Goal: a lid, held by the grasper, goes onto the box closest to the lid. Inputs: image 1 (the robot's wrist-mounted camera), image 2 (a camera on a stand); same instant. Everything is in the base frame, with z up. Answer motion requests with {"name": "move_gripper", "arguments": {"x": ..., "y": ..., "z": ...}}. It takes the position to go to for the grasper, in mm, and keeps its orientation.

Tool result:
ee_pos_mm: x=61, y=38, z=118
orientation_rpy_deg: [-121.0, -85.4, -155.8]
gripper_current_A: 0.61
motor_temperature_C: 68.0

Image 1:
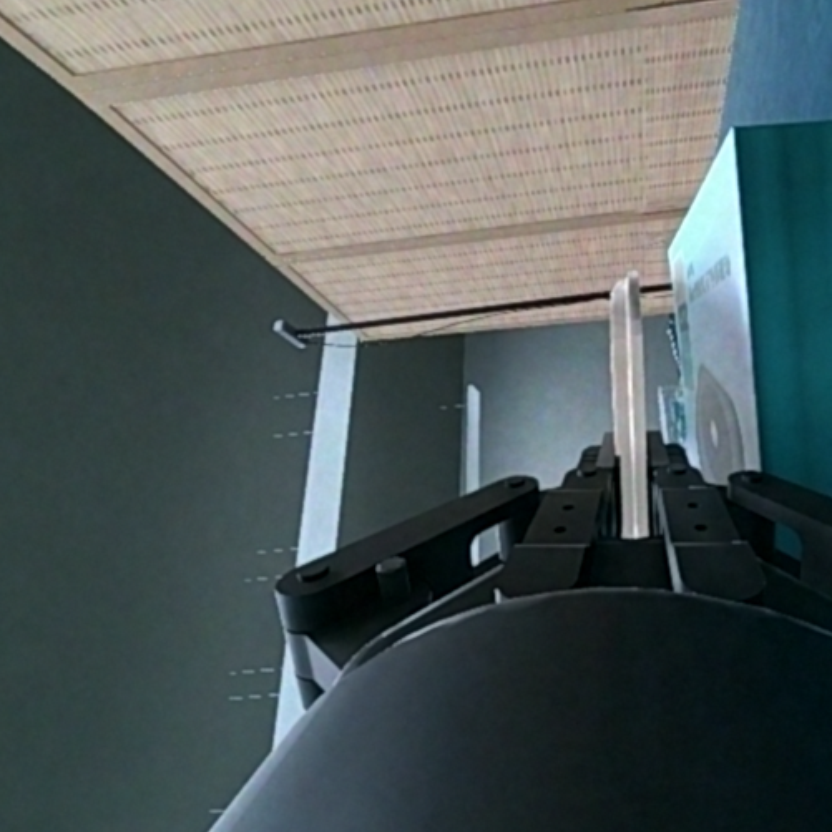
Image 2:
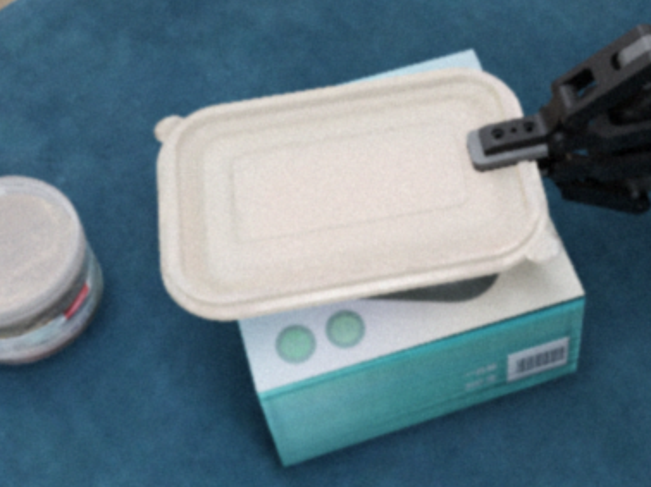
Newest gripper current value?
0.61 A
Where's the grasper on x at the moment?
61
